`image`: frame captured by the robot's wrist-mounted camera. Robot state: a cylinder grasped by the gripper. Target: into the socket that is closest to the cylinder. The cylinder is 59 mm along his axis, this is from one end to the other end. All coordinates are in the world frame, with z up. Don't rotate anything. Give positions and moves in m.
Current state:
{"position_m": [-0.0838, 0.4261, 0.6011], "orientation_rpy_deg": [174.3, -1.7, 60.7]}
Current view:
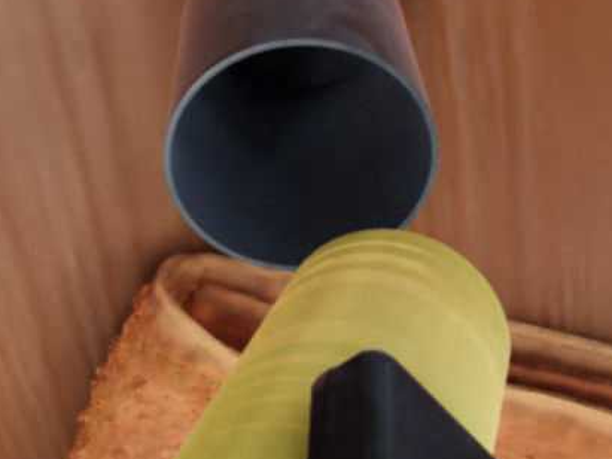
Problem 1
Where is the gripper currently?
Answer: [-0.0838, 0.4261, 0.6011]
